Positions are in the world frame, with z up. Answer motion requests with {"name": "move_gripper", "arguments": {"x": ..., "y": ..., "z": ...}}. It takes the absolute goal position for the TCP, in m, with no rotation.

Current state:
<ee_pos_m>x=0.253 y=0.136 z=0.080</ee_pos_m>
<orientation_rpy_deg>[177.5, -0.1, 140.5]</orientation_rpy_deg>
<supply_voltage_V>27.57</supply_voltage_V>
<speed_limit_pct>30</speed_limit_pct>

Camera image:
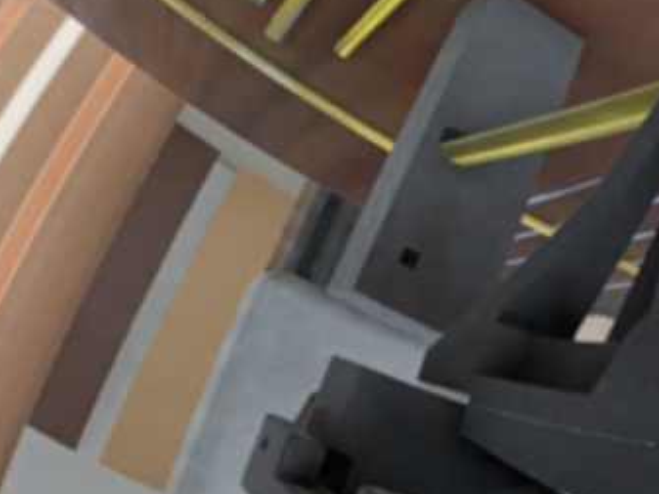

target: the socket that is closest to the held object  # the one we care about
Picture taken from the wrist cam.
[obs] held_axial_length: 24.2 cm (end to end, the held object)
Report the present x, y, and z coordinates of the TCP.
x=0.253 y=0.136 z=0.080
